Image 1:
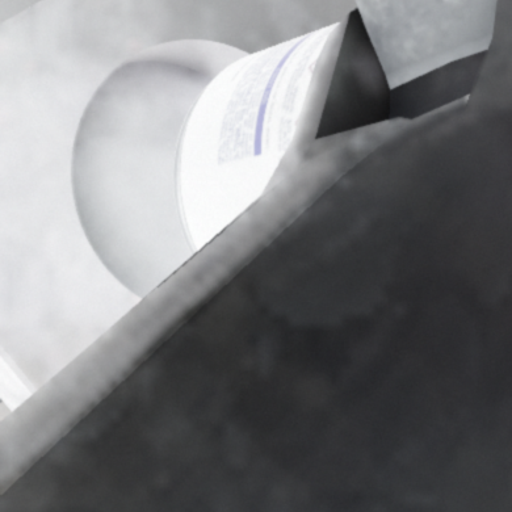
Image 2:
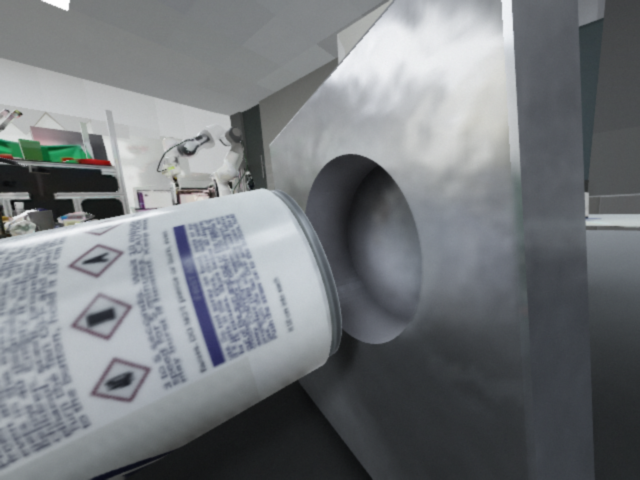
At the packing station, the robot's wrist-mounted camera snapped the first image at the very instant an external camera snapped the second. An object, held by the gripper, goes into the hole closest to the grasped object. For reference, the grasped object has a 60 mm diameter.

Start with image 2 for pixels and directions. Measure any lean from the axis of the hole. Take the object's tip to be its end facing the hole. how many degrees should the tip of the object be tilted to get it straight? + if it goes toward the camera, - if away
-5°
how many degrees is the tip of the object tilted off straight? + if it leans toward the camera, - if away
+5°
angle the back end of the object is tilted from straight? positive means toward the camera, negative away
-5°
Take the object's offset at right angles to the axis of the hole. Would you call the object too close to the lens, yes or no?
No
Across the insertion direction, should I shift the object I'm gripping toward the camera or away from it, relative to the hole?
I should shift it toward the camera.
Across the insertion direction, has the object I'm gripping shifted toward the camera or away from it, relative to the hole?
It has shifted away from the camera.
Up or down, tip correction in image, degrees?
Down 8°
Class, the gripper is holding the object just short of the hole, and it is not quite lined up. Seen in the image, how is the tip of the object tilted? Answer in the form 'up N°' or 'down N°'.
up 8°
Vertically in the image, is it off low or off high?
Low
